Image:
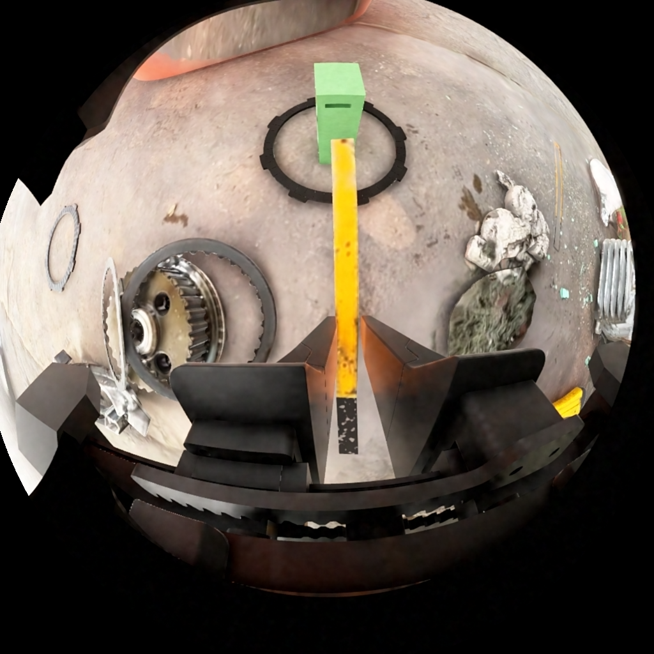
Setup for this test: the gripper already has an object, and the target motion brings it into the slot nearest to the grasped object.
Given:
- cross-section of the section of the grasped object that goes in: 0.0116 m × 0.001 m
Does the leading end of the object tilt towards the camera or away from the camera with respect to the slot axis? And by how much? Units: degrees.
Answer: 4.9° towards

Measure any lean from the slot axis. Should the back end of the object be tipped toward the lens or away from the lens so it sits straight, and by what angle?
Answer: Toward the lens, 4.9°

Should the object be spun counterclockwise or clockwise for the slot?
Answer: Clockwise

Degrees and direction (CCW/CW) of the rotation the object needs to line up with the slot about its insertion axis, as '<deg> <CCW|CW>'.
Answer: 8.6 CW

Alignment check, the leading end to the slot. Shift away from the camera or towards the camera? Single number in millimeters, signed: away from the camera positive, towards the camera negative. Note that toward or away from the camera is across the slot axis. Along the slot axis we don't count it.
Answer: -2.4

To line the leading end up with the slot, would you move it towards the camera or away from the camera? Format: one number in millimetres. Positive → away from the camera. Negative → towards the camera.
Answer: -2.4

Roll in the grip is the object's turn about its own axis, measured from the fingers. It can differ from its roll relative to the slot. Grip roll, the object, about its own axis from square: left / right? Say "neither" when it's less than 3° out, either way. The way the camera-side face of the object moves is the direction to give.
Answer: left
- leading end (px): [342, 139]
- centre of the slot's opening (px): [338, 105]
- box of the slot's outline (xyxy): [324, 103, 351, 108]
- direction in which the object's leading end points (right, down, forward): [-0.03, -0.97, -0.22]
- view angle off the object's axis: 57.4°
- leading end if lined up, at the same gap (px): [341, 136]
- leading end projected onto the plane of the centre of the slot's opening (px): [338, 108]
